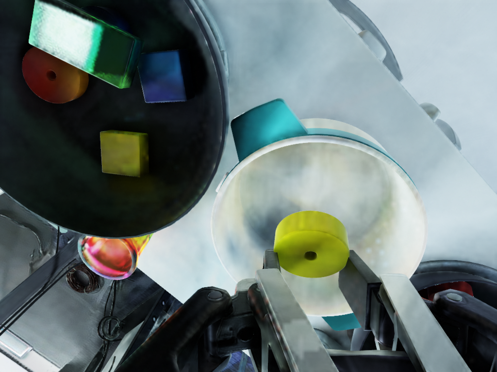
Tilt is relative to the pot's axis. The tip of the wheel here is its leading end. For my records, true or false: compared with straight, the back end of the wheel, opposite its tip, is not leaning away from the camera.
False
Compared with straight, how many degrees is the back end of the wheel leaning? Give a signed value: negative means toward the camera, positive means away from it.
+13°
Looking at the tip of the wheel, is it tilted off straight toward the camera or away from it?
Toward
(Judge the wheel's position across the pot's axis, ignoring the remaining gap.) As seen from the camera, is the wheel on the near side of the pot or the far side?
near
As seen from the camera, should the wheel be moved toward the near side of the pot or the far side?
far
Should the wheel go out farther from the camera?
Yes
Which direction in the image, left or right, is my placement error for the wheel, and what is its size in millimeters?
Left, 1 mm
